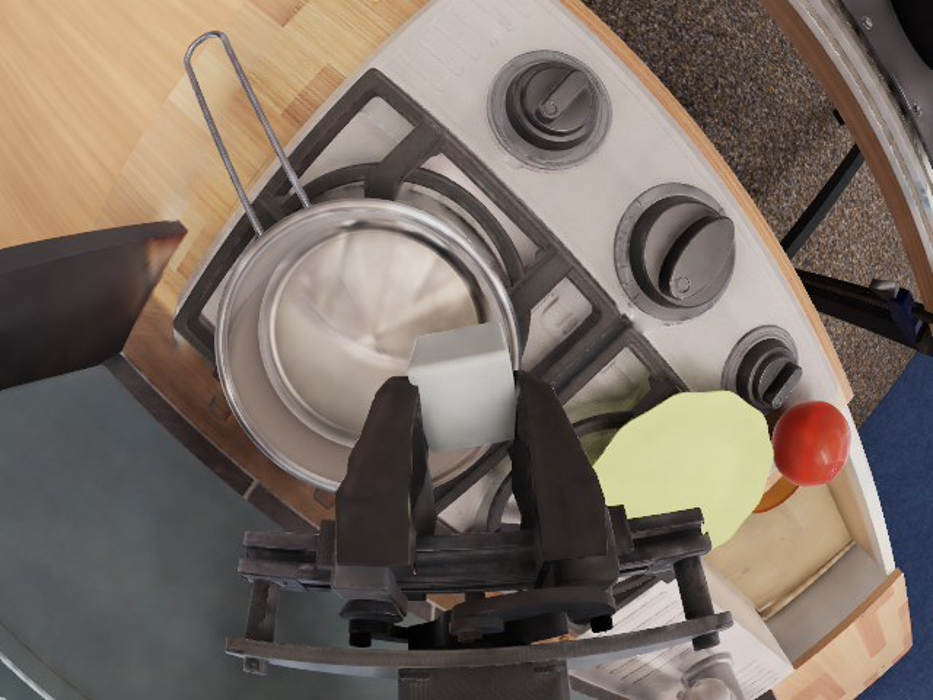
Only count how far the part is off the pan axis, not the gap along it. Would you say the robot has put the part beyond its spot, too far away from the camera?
No

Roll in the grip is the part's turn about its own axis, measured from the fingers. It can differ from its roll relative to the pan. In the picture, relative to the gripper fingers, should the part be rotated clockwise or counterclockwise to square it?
It should be rotated clockwise.

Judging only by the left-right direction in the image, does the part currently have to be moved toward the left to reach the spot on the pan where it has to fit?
Yes

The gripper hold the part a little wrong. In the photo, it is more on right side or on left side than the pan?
Right side

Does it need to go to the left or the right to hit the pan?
left
